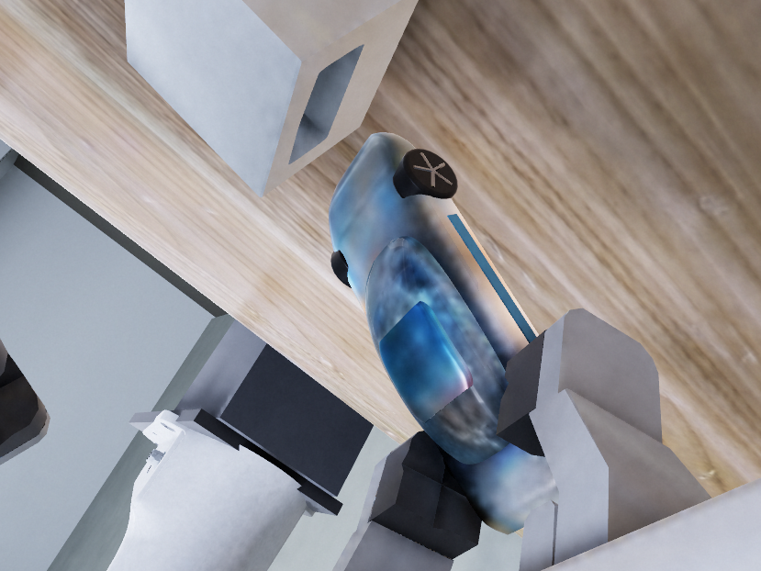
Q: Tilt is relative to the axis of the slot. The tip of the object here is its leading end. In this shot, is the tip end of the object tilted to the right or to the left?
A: It's tilted to the right.
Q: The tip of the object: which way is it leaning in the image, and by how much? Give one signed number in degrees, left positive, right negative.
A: -12°
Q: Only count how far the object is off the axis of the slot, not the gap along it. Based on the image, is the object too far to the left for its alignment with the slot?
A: Yes
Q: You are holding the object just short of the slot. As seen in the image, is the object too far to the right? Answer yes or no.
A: No
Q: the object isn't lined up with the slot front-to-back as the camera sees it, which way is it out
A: forward, toward the camera
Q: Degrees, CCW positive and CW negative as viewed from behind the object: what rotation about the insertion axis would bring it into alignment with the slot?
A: 18°
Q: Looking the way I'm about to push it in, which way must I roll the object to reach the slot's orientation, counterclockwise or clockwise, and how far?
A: Counterclockwise, 18°.
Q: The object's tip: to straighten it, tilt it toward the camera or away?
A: Toward, by 17°.
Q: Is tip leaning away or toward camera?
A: away
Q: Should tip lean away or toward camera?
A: toward
